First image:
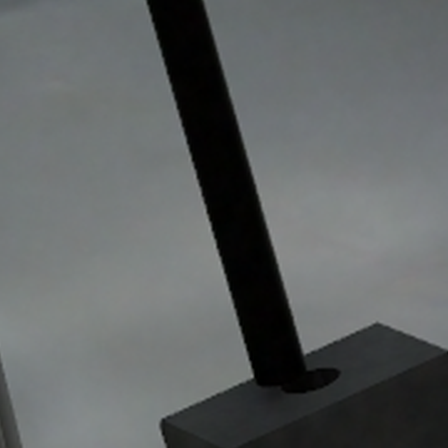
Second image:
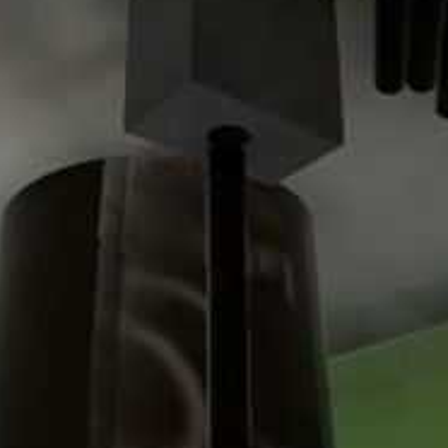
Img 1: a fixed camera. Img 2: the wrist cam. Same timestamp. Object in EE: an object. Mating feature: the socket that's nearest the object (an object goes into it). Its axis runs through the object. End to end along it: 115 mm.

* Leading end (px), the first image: x=281, y=375
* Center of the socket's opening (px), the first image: x=310, y=380
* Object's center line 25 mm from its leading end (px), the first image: x=198, y=83
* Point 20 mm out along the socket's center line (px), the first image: x=242, y=147
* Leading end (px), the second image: x=225, y=153
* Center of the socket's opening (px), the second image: x=228, y=136
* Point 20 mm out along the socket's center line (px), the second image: x=229, y=306
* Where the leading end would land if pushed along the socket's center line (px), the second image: x=225, y=149
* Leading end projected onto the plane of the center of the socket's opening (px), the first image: x=283, y=381
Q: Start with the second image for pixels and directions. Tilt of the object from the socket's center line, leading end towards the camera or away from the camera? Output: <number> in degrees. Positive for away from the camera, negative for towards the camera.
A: 1
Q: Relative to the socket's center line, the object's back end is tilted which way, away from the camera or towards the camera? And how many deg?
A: Towards, 1°
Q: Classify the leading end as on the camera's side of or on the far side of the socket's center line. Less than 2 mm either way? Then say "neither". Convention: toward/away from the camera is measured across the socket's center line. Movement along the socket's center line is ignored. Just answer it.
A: Far side
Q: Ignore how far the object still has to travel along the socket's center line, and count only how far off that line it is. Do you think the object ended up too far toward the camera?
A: No
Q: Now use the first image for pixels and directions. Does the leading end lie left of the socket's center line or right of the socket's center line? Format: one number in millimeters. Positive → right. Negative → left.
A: -2
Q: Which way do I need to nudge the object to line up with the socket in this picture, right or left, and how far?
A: Right, 2 mm
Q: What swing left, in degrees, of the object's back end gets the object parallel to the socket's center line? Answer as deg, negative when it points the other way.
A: 0
